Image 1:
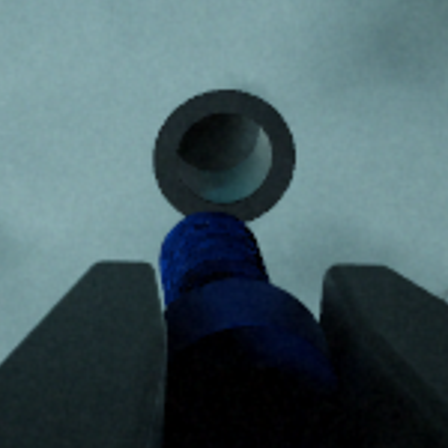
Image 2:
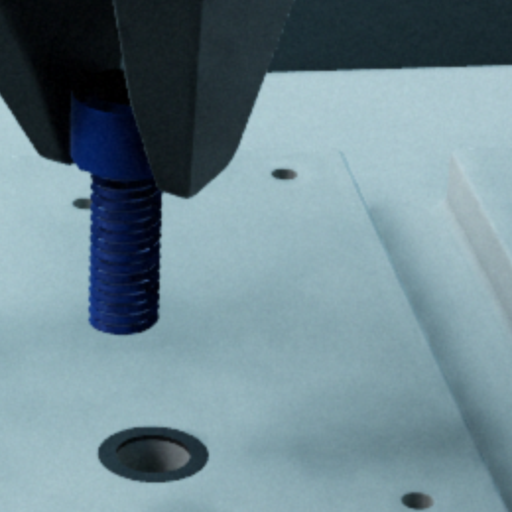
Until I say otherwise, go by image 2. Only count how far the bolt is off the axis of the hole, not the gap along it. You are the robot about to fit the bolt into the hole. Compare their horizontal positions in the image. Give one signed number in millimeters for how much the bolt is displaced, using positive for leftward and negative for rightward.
+3.8 mm
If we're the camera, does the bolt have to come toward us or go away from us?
away from us
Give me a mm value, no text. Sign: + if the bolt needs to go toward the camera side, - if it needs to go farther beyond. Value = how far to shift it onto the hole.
-0.7
